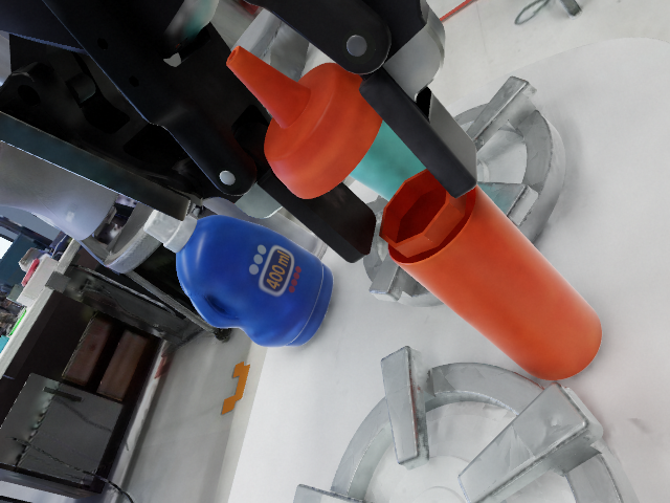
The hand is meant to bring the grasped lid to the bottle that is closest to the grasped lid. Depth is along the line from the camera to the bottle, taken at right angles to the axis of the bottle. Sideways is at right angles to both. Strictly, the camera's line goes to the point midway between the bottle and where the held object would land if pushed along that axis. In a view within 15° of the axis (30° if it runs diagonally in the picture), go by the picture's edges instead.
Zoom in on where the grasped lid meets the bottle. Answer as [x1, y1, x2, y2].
[120, 0, 530, 410]
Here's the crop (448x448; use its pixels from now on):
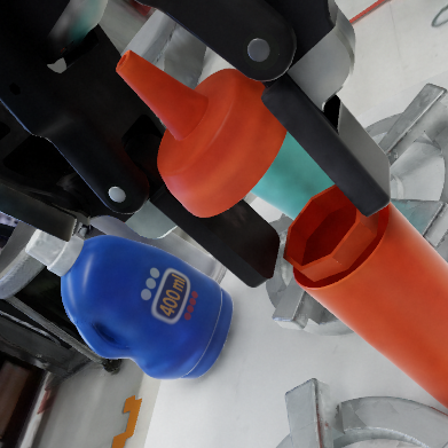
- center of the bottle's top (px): (320, 225)
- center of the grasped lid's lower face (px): (235, 152)
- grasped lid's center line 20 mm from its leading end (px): (167, 102)
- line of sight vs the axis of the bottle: 57.8 degrees
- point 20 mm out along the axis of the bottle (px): (269, 183)
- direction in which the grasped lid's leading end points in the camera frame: [0.73, 0.40, 0.56]
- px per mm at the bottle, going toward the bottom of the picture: 3.7
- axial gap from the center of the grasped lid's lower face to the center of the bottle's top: 34.6 mm
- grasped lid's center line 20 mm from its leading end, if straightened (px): (167, 97)
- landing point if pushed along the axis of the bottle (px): (330, 229)
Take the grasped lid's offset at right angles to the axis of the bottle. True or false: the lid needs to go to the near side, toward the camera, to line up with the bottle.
False
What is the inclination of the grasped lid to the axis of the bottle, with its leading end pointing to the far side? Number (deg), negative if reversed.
7.1
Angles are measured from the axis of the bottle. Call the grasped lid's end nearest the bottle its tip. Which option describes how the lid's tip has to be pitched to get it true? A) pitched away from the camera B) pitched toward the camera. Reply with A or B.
B
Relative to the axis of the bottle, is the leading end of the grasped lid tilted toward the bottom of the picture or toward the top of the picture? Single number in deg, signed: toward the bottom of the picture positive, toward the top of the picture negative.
-2.5
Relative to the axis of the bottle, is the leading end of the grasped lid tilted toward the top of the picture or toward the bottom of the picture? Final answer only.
up
